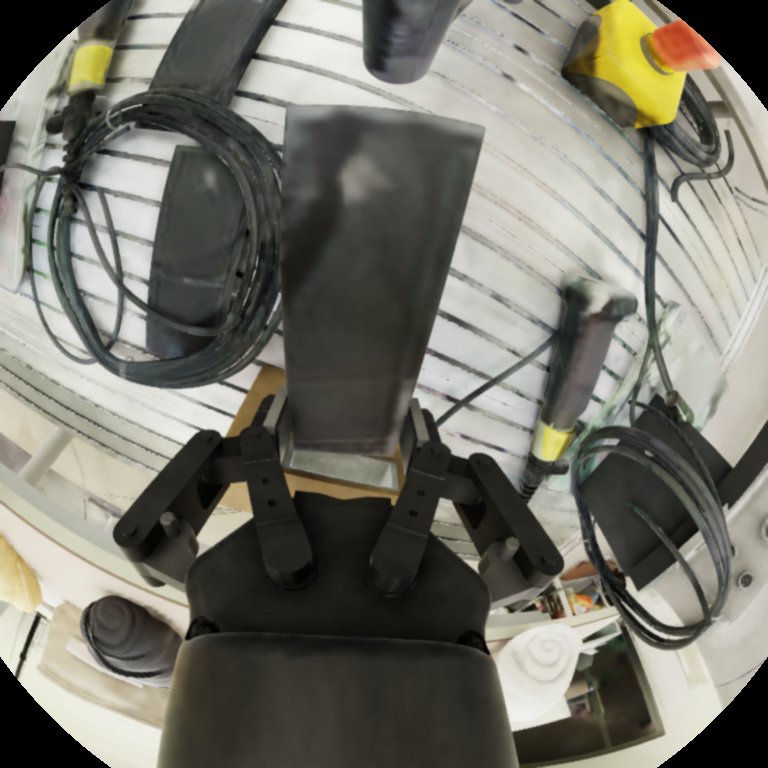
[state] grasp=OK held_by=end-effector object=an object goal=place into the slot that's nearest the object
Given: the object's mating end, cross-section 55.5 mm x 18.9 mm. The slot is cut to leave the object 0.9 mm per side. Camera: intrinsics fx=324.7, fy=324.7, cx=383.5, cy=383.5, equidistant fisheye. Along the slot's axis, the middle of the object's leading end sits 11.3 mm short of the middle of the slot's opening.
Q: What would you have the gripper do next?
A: Swing the object's rear end 9° right and 17° away from the camera, pivoting on its leading end. Move the object 3.8 mm right and 7.5 mm towards the camera. Then guide it straight in.

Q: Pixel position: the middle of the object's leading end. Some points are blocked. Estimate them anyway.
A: (344, 440)

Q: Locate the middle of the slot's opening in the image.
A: (343, 465)

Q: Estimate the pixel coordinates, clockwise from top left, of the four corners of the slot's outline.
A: (295, 441), (390, 462), (393, 488), (289, 467)

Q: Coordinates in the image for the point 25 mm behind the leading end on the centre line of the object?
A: (346, 411)

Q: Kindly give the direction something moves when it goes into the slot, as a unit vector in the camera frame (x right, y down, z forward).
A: [-0.32, 0.83, 0.46]

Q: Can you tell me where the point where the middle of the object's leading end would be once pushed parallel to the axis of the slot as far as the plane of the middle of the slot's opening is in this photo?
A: (339, 454)

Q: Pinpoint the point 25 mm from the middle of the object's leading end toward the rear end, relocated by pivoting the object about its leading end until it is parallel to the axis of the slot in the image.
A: (357, 404)
